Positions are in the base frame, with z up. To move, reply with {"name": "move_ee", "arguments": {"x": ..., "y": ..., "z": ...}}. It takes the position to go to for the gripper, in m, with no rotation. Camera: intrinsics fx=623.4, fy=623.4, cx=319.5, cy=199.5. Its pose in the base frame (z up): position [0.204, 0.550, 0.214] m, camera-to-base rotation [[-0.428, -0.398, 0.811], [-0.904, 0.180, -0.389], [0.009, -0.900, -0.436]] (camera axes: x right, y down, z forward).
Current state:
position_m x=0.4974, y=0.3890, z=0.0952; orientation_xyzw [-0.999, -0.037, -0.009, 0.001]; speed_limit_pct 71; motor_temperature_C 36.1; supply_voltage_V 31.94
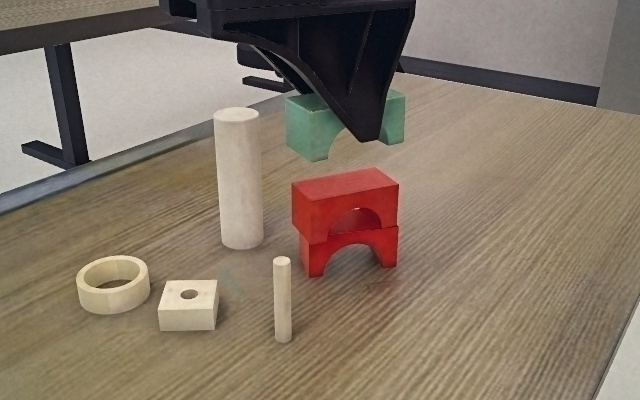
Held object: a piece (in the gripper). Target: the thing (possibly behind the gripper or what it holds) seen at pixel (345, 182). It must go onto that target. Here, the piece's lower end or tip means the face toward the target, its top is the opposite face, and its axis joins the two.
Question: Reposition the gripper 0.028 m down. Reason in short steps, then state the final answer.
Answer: Now at x=0.4974, y=0.3890, z=0.0952
Move by x=0.0000, y=0.0000, z=-0.0280
x: 0.4974 + 0.0000 = 0.4974
y: 0.3890 + 0.0000 = 0.3890
z: 0.0952 - 0.0280 = 0.0672
Answer: {"name": "move_ee", "arguments": {"x": 0.4974, "y": 0.3890, "z": 0.0672}}
